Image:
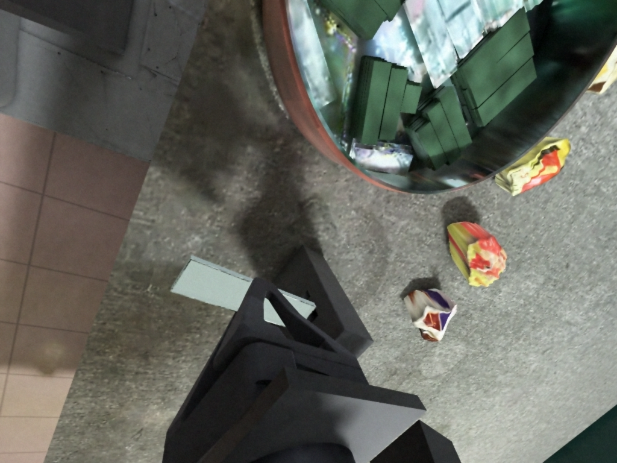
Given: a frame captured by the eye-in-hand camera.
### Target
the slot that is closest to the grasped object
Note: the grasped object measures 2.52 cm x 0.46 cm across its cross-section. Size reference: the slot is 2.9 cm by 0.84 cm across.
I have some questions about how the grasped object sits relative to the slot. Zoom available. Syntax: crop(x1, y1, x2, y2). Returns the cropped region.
crop(200, 260, 350, 410)
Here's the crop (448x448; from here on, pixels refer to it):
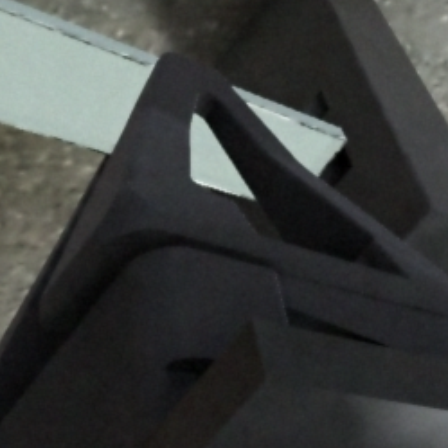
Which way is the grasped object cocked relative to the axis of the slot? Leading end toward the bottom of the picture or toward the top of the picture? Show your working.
Leading end at [315, 169]
50 mm back along its center line: [146, 111]
If it were straight, that would be at [150, 101]
The difference has a component of 10.2 px toward the bottom of the picture
At about 4.63 px/mm, that's 10.2 / 4.63 = 2.2 mm
Its tail end leans asin(2.2 / 50) = 3° that way, so its leading end points toward the top of the picture
Final answer: up
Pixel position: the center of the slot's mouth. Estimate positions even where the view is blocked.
[312, 193]
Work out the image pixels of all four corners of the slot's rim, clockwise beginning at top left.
[342, 142], [352, 166], [282, 245], [275, 219]
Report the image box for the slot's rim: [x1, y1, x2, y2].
[275, 142, 352, 245]
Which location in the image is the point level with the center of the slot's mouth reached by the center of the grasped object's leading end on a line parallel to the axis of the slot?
[320, 171]
